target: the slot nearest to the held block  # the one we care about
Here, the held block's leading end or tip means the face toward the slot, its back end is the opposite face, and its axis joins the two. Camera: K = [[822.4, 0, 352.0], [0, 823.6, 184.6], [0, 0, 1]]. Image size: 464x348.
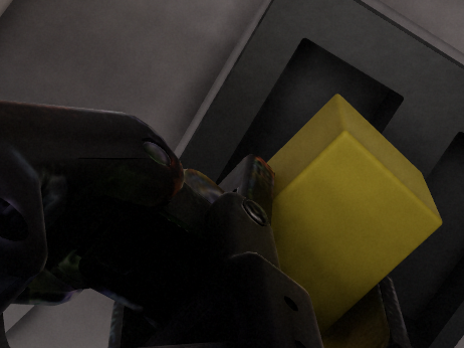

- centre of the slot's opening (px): [293, 166]
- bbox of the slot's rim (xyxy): [185, 36, 405, 281]
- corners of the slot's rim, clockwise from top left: [303, 36], [405, 97], [283, 281], [185, 231]
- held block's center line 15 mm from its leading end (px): [292, 246]
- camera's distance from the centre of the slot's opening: 21.0 cm
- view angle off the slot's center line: 20°
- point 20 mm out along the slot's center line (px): [294, 196]
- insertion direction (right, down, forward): [-0.08, -0.37, 0.93]
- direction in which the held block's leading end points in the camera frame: [-0.07, -0.36, 0.93]
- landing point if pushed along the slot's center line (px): [291, 186]

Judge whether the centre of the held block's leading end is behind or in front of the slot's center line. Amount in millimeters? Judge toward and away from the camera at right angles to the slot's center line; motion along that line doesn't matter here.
5.5 mm behind

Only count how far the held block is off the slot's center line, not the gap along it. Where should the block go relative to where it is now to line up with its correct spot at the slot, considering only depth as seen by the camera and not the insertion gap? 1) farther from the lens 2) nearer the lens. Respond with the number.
2

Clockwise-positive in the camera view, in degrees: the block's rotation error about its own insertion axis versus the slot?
13°

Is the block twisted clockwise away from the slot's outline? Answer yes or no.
Yes
